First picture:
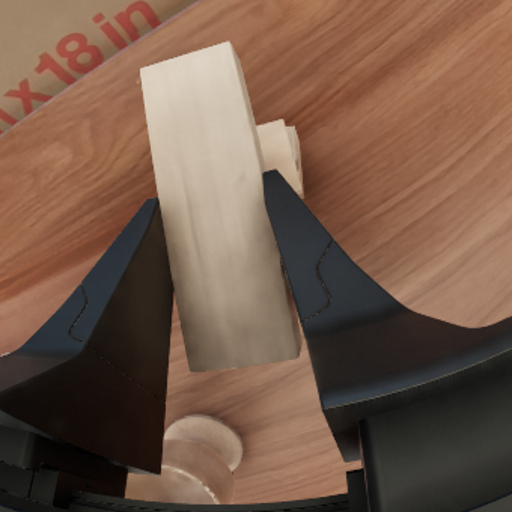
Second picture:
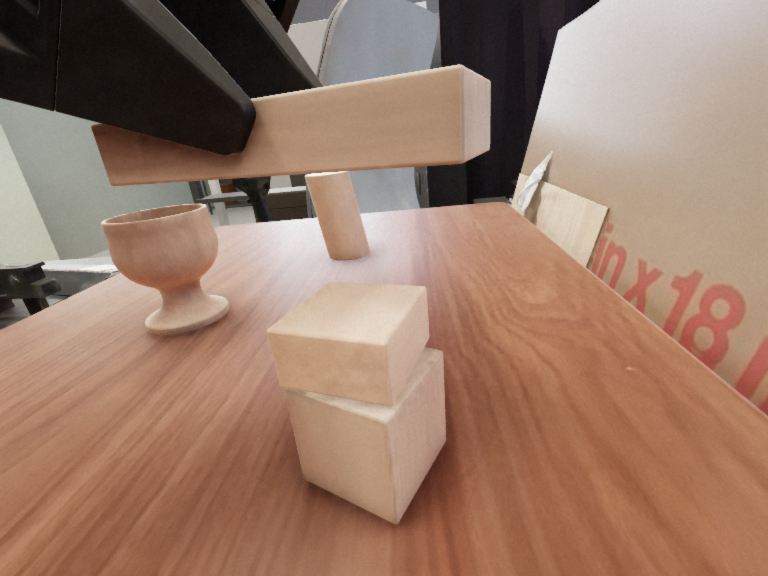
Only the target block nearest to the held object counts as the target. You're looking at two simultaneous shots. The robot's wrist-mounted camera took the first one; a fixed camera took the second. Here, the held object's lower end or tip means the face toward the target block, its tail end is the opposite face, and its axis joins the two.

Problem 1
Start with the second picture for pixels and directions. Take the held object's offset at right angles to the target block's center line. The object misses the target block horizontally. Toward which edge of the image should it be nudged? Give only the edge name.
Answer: right
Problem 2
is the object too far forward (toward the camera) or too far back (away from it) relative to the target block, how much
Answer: too far back, 16.0 mm
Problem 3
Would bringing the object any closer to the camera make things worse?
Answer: No
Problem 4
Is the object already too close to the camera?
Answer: No
